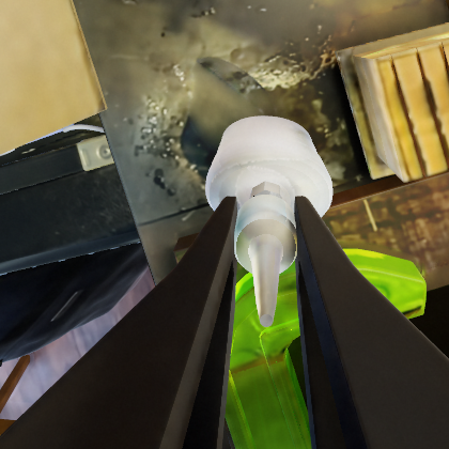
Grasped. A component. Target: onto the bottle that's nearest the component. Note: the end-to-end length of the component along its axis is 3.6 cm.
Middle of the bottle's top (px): [267, 209]
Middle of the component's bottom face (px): [265, 224]
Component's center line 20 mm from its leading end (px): [266, 269]
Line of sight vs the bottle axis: 23.1°
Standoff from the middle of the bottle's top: 0.0155 m
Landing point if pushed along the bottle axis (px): [265, 201]
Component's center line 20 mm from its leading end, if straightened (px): [265, 266]
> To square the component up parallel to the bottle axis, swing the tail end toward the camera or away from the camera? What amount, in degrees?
1.9° toward
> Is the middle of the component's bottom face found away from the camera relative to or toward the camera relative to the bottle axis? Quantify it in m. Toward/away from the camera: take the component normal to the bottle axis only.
0.0027 m toward
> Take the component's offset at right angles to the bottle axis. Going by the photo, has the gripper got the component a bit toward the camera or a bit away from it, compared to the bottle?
A bit toward the camera, 2.7 mm.
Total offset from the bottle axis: 0.0027 m
